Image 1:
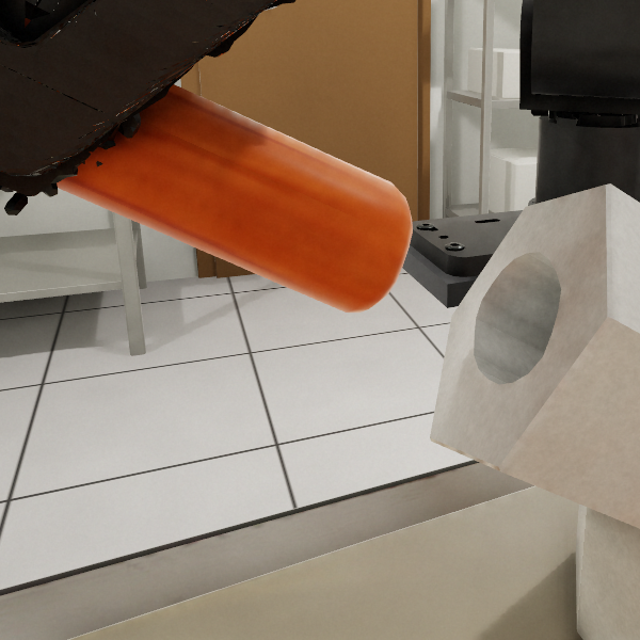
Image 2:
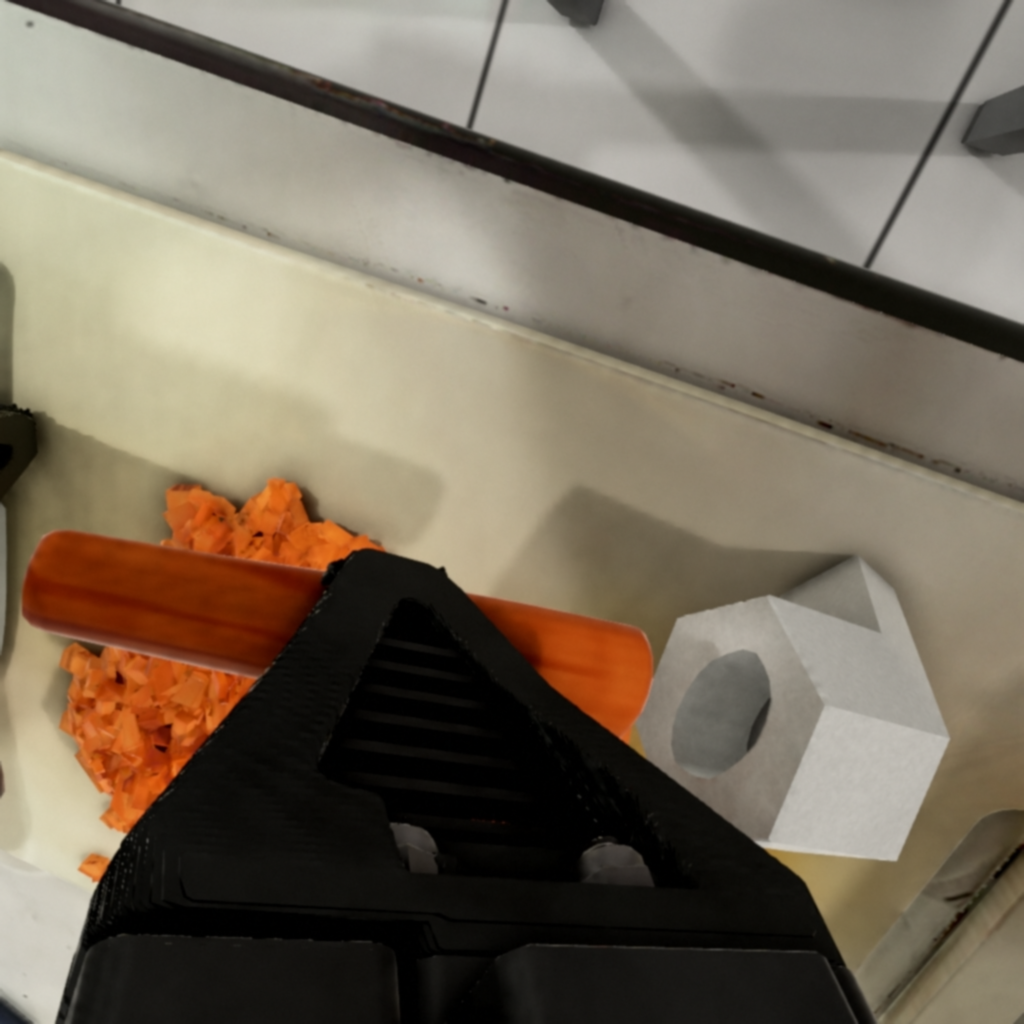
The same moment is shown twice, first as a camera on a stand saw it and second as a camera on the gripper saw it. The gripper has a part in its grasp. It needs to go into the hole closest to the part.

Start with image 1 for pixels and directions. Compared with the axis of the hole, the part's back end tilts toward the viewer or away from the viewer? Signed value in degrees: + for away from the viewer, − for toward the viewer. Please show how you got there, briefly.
If it were straight, the part would be seen about 76° from end-on
It's seen about 72° from end-on
Its back end leans 76 - 72 = 4° toward the viewer, so its leading end points away from the viewer
=> -4

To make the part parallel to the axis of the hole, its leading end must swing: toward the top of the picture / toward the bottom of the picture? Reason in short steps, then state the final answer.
Leading end at (388, 256)
30 mm back along its center line: (189, 167)
If it were straight, that would be at (195, 156)
The difference has a component of 11.9 px toward the bottom of the picture
At about 7.55 px/mm, that's 11.9 / 7.55 = 1.6 mm
Its back end leans asin(1.6 / 30) = 3° that way, so its leading end points toward the top of the picture
=> down

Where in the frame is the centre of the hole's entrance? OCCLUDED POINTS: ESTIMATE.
(514, 316)

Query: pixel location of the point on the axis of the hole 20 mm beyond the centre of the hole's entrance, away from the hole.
(409, 261)

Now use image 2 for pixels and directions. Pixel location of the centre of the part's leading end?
(624, 693)

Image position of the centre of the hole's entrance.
(717, 715)

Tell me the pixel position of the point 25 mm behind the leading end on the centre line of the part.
(507, 669)

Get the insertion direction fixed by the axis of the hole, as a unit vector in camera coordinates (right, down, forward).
[0.85, 0.29, 0.44]

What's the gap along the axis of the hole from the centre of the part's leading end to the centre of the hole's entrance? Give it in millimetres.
23.3 mm

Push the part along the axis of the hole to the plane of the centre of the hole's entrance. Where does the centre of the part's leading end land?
(715, 714)

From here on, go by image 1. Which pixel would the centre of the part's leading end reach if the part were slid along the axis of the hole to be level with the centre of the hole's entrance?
(513, 319)
